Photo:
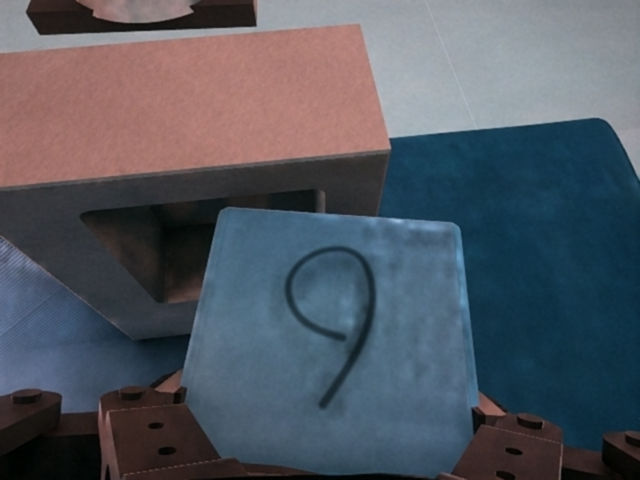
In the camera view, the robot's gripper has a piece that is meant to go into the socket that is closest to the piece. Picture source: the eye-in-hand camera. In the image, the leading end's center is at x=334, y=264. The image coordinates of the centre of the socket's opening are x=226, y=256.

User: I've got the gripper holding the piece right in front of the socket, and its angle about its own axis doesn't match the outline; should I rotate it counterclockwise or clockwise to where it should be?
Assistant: Rotate it 2° counterclockwise.
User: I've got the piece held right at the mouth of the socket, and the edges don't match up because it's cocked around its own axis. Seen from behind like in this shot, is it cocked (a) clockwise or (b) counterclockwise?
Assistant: a
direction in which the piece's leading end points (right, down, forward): [0.06, -0.88, 0.47]
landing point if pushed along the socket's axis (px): x=331, y=241
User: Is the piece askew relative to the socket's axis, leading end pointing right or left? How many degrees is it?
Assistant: right, 10°
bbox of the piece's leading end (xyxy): [219, 203, 463, 305]
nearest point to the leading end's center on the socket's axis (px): x=226, y=280
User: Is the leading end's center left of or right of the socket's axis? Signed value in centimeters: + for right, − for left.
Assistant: 3.85
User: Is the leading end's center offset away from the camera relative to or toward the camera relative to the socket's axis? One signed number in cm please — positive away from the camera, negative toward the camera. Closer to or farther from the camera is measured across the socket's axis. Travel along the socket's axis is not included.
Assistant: -0.49
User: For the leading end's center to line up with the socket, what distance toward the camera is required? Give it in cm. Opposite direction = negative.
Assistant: -0.49
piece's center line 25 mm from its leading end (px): x=331, y=333
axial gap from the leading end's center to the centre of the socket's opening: 0.94 cm
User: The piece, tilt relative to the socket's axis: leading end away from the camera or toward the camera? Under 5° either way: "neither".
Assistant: neither
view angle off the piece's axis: 65°
